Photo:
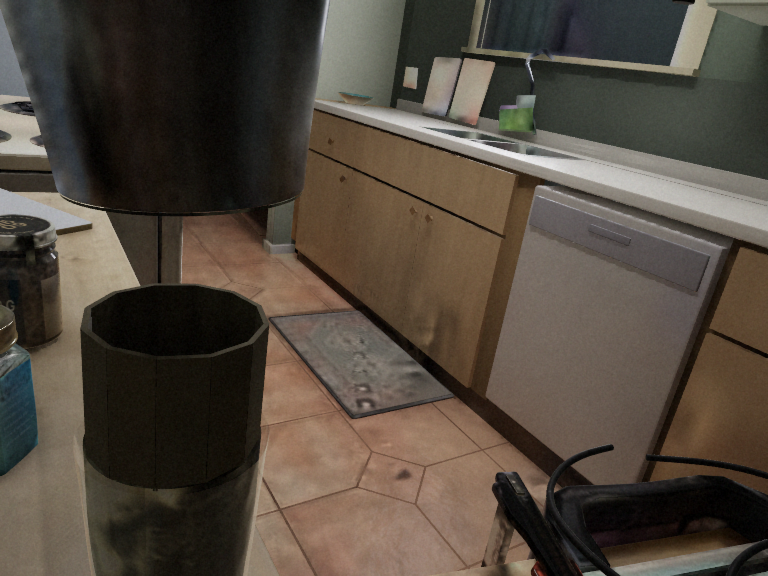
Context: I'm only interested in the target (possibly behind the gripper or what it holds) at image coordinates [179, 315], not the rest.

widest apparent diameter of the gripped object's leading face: 247 px
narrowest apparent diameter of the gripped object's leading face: 51 px
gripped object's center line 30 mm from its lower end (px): [177, 32]
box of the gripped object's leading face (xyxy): [57, 166, 303, 217]
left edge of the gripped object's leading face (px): [58, 187]
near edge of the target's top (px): [177, 360]
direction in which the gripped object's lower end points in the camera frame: [-0.06, 0.93, 0.37]
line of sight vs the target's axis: 64 degrees

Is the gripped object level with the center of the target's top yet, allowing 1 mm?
no
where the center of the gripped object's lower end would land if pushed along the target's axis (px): [184, 327]
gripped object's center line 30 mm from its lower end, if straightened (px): [192, 34]

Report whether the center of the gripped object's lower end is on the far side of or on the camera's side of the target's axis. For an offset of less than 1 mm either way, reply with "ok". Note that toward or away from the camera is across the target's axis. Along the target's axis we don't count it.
camera's side

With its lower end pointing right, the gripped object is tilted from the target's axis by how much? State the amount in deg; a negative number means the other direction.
5
